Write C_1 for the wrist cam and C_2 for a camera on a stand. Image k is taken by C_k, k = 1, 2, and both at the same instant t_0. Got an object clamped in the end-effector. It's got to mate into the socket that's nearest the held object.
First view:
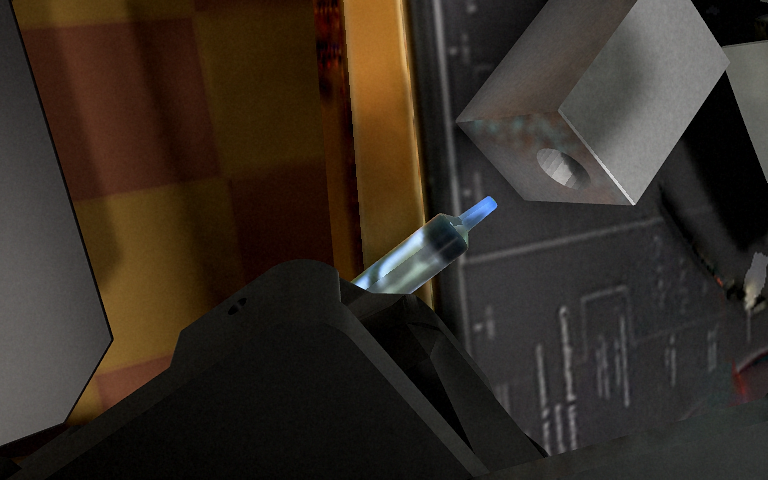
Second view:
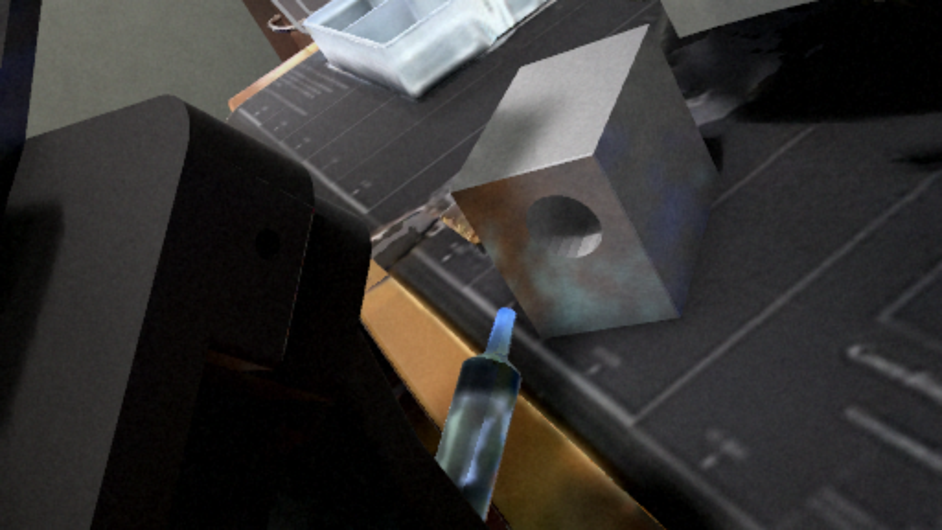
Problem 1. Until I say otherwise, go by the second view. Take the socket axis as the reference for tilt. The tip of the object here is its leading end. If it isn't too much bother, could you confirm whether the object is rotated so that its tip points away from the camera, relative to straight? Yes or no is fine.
No
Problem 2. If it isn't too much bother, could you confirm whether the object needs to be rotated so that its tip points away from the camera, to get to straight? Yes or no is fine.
Yes
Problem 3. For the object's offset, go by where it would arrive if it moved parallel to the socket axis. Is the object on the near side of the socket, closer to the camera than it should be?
No
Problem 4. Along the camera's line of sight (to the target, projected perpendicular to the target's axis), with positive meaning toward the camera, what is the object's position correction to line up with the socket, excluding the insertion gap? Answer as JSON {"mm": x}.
{"mm": 9}
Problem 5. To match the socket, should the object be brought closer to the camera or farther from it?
Closer
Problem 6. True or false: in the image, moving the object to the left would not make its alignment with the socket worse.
False
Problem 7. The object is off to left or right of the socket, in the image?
Left
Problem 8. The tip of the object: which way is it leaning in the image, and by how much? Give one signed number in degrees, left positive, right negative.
8°
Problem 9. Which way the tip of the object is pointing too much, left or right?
It points too much to the left.
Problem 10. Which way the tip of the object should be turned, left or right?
It should be turned to the right.
